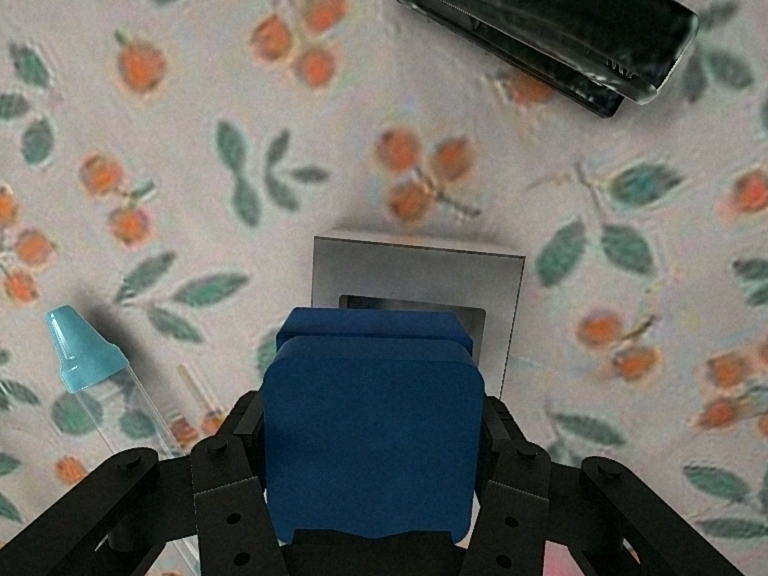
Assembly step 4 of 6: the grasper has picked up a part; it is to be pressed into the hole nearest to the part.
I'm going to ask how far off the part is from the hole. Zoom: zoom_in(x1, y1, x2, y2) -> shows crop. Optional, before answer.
zoom_in(190, 190, 520, 520)
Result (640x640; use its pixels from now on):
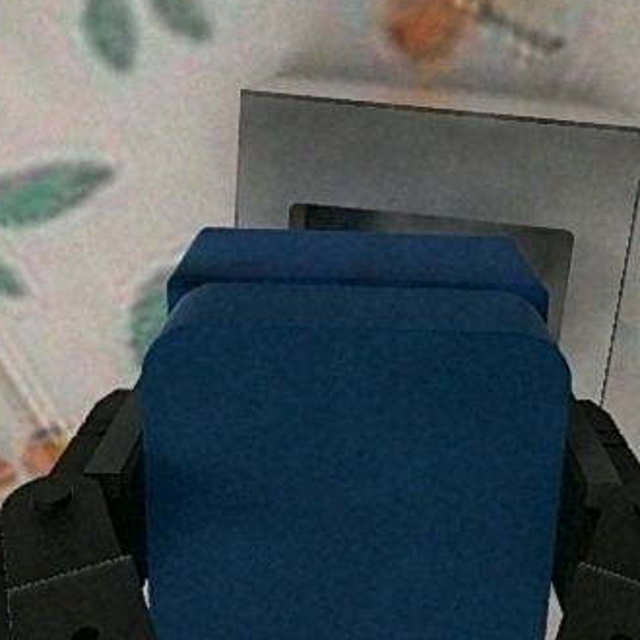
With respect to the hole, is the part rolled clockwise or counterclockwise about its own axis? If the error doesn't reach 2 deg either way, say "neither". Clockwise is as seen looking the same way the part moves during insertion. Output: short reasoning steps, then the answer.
Across its leading end, its midline runs from [202, 369] to [503, 377]
Matched to the hole, that would run from [202, 362] to [503, 384]
So it's rolled about 3° counterclockwise
Answer: Counterclockwise
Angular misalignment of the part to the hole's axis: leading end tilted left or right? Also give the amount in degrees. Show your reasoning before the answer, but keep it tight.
Leading end at [353, 373]
30 mm back along its center line: [351, 452]
If it were straight, that would be at [339, 453]
The difference has a component of 12.4 px right
At about 5.74 px/mm, that's 12.4 / 5.74 = 2.2 mm
Its back end leans asin(2.2 / 30) = 4° that way, so its leading end points left
Answer: Left, 4 deg
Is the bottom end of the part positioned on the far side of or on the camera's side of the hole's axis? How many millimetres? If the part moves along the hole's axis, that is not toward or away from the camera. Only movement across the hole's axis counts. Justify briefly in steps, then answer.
Leading end at [353, 373], hole at [418, 346]
Gap along the axis ≈ 21.3 mm
Pushed straight in, it lands at [361, 331]
Its miss has a component of 8.6 px towards the camera
Scale that way ≈ 3.87 px/mm
Offset = 8.6 / 3.87 = 2.2 mm
Answer: Camera's side, 2.2 mm
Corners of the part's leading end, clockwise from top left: [200, 224], [515, 234], [493, 507], [203, 501]
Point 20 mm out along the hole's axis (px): [418, 386]
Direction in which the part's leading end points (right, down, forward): [-0.02, -0.22, 0.97]
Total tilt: 4 deg
